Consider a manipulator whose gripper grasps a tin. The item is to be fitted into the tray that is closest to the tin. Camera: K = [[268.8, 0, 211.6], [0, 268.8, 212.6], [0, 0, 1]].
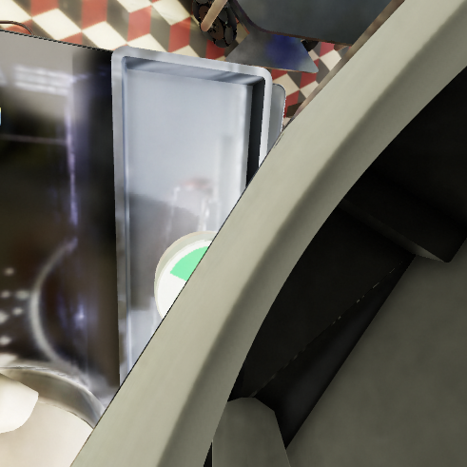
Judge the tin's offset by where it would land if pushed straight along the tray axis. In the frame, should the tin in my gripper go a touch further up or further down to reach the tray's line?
up
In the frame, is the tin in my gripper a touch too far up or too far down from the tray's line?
down
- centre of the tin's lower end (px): (202,276)
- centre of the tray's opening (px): (192,261)
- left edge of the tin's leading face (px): (154,282)
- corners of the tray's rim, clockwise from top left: (120,55), (265,77), (240,396), (128,424)
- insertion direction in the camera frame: [-0.30, -0.20, 0.93]
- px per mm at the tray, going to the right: 1.5
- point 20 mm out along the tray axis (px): (200,273)
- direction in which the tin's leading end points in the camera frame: [-0.28, -0.22, 0.94]
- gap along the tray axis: 17.3 mm
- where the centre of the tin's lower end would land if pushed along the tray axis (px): (196,265)
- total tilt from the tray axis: 2°
